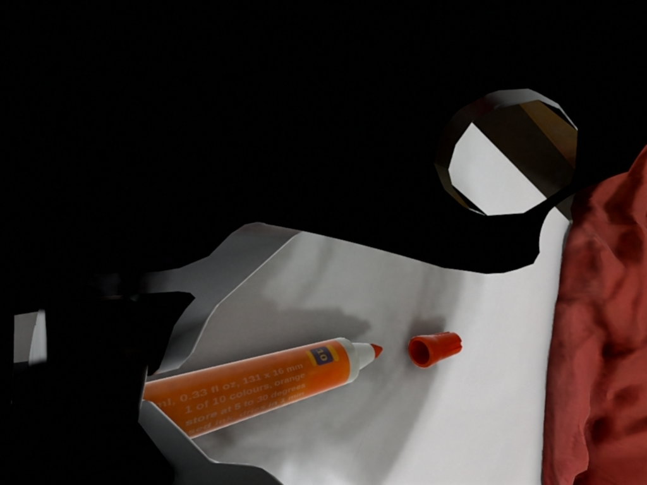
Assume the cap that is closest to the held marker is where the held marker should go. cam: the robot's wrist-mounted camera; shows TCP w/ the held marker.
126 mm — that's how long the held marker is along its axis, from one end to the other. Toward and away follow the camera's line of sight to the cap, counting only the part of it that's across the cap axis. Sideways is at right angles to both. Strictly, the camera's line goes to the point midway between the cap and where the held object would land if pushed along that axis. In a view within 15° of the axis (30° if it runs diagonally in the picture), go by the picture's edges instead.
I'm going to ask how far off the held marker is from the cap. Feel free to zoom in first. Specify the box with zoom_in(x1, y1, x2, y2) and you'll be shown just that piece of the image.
zoom_in(300, 240, 460, 400)
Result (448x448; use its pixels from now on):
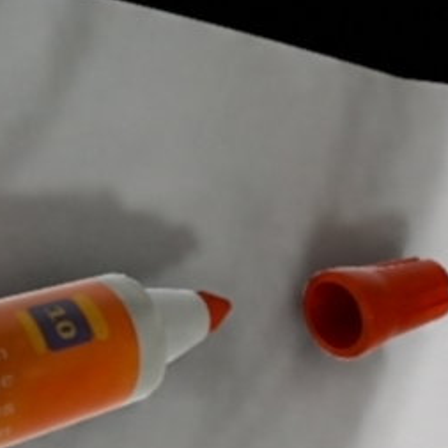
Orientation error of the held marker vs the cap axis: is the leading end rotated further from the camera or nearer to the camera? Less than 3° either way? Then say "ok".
Further
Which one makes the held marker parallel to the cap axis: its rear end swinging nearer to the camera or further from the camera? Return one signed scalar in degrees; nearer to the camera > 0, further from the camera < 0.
-4
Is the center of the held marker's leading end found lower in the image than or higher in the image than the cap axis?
Higher
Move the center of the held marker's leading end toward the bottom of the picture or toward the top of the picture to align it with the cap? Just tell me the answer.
Down
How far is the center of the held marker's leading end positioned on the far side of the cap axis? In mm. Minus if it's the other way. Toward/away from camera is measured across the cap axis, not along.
-5
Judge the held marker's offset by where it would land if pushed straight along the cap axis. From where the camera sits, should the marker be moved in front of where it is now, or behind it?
behind
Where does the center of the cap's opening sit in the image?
(334, 315)
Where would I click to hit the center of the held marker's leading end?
(229, 304)
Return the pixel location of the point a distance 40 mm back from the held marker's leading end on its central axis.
(17, 366)
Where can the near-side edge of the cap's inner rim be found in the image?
(359, 308)
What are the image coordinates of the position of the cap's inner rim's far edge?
(311, 321)
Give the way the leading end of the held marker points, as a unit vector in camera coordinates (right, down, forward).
[0.77, 0.02, 0.64]
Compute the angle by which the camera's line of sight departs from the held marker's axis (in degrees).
43°
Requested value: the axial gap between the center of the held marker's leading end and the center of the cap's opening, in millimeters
28 mm
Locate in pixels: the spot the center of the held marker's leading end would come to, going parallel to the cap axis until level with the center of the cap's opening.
(345, 273)
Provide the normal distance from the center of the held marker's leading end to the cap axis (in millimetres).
8 mm
